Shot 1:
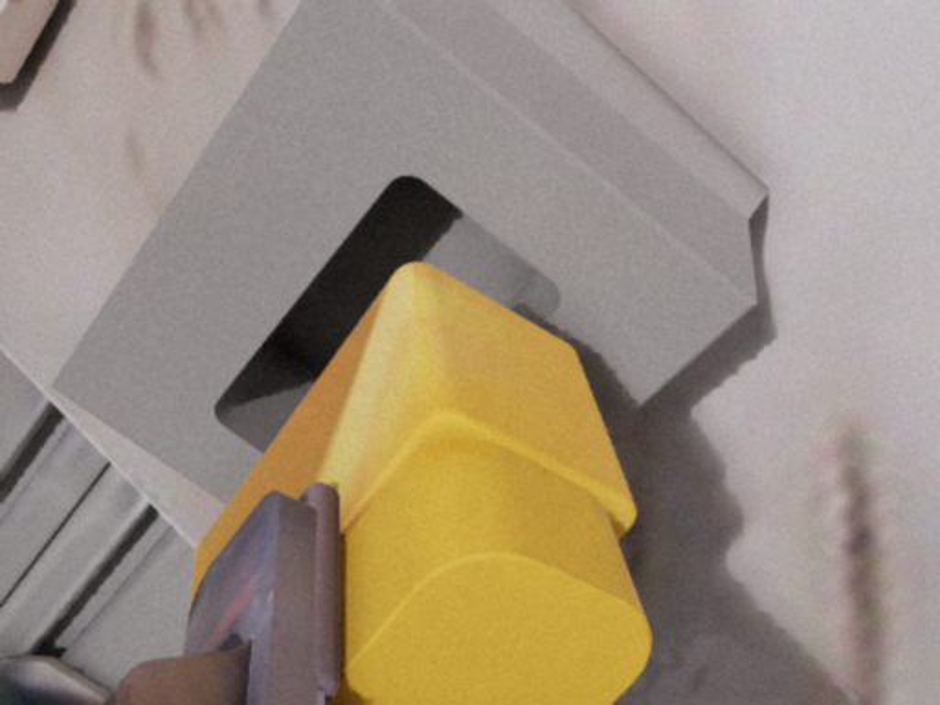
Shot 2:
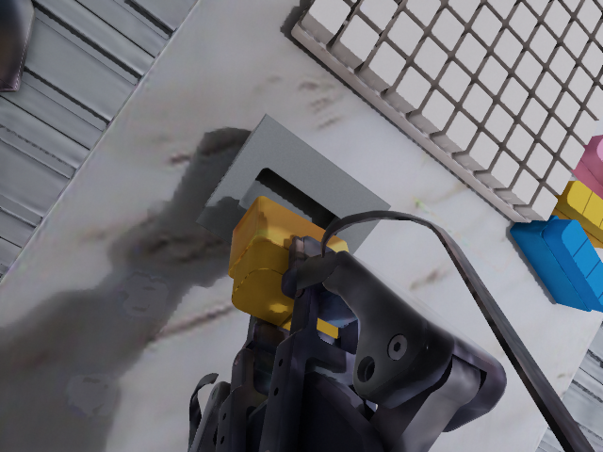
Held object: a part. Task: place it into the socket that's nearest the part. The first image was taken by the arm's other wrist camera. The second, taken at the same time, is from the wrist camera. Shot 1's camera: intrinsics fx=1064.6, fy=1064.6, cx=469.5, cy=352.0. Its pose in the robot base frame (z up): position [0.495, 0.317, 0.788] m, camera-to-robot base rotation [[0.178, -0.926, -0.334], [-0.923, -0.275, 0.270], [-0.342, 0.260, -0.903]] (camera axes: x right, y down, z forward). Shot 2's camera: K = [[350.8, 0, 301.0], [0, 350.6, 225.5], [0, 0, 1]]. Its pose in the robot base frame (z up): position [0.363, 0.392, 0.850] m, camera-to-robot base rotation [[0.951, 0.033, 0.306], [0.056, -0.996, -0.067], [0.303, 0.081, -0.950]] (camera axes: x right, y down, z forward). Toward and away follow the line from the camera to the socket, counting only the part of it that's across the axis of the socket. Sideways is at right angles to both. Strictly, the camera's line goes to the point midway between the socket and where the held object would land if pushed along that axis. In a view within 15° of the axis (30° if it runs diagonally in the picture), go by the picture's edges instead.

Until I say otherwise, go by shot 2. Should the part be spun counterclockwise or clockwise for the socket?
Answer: Clockwise

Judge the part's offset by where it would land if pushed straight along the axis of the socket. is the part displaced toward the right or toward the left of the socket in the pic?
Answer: toward the left

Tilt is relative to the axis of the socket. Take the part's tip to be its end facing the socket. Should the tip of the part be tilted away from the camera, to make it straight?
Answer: Yes

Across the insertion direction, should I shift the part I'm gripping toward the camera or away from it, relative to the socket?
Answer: I should shift it toward the camera.

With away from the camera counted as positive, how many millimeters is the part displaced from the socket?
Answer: 7.5 mm
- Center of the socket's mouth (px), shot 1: [375, 359]
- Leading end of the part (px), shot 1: [380, 460]
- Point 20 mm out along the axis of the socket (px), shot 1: [345, 424]
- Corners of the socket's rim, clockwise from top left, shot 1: [403, 165], [570, 295], [353, 515], [206, 414]
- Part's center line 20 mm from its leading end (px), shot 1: [389, 546]
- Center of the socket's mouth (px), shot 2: [291, 215]
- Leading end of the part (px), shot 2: [291, 238]
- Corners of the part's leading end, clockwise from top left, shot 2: [259, 193], [349, 243], [317, 277], [230, 234]
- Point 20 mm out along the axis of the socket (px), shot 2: [292, 223]
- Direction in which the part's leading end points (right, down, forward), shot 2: [-0.07, -0.56, 0.83]
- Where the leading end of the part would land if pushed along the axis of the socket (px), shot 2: [290, 226]
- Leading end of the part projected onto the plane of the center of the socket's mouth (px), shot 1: [417, 368]
